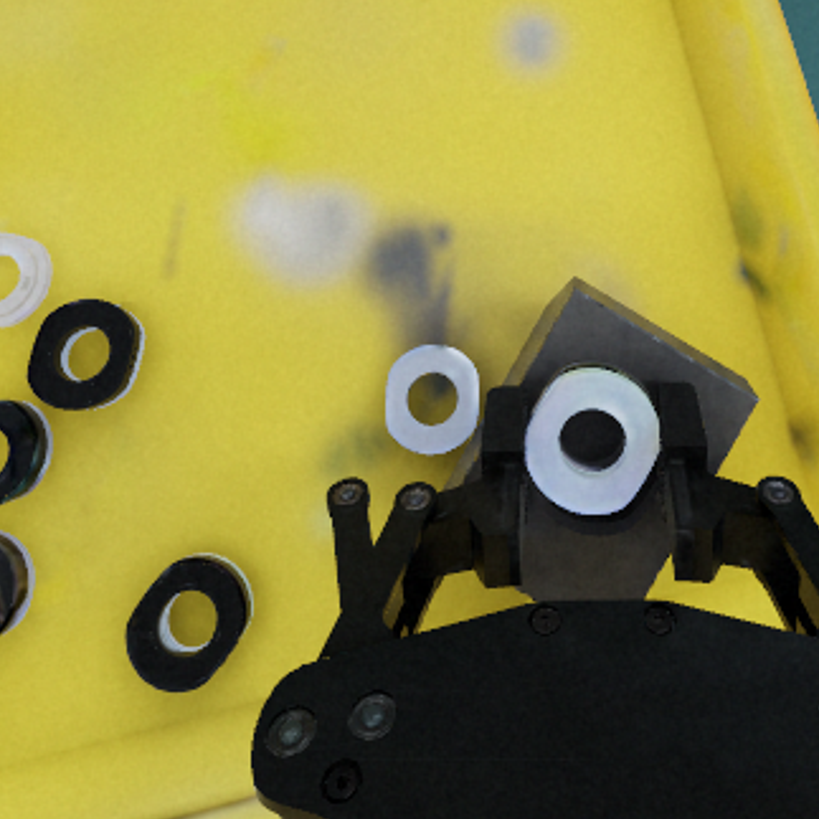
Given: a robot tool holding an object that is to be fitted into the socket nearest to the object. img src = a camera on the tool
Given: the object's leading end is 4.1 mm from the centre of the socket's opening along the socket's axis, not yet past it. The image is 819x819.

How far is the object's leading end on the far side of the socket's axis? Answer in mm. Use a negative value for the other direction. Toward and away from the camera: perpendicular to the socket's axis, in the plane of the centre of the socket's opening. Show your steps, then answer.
Leading end at [591, 426], socket at [597, 461]
Gap along the axis ≈ 4.1 mm
Pushed straight in, it lands at [590, 420]
Its miss has a component of 41.4 px toward the camera
Scale that way ≈ 4.87 px/mm
Offset = 41.4 / 4.87 = 8.5 mm
So: -8.5
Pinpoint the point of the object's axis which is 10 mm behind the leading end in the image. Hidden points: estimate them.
[592, 444]
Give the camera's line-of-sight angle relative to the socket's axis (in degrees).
20°
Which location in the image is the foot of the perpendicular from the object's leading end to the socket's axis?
[597, 468]
